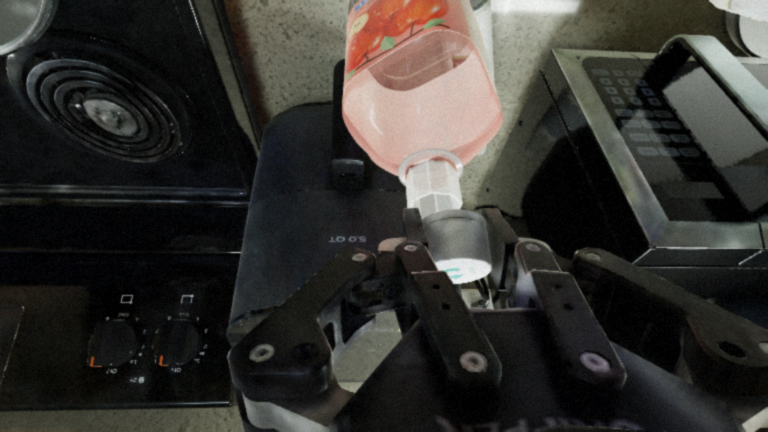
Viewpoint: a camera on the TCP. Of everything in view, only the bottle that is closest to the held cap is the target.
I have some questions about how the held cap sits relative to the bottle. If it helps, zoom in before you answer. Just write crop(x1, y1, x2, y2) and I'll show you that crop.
crop(380, 140, 540, 300)
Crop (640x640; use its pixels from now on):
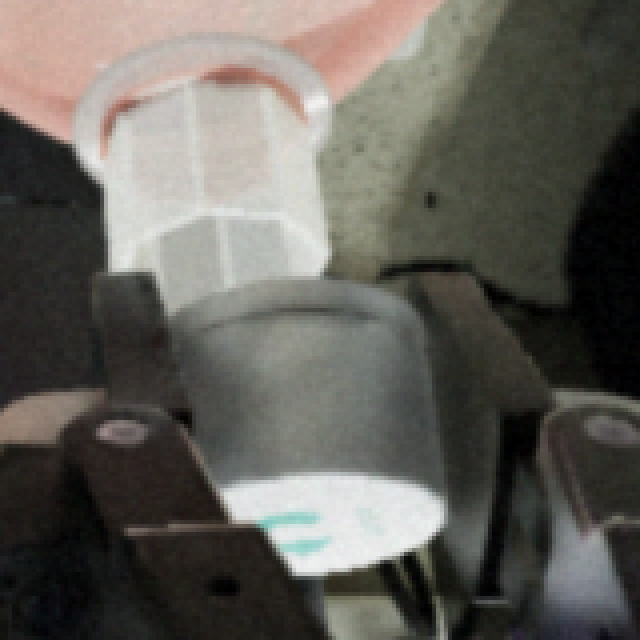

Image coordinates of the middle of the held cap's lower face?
(285, 343)

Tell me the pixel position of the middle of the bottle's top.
(218, 273)

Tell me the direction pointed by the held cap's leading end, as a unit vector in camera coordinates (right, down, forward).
[-0.01, -0.86, 0.50]

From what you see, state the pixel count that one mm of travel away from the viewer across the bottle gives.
4.8

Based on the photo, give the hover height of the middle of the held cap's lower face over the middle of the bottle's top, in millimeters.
9.6 mm

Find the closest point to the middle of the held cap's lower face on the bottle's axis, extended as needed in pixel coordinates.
(227, 340)

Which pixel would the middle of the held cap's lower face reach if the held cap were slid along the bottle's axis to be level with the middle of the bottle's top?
(275, 276)

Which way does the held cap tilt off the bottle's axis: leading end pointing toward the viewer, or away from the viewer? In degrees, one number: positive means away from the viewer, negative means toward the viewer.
-3.5

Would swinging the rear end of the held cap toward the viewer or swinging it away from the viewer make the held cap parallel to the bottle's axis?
Toward

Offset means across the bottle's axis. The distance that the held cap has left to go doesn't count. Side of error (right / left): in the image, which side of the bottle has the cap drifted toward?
Right

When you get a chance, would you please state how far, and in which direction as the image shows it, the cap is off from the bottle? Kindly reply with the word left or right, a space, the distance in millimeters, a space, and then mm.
right 6.5 mm

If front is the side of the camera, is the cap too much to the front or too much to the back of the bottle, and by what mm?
Too much to the back, 2.2 mm.
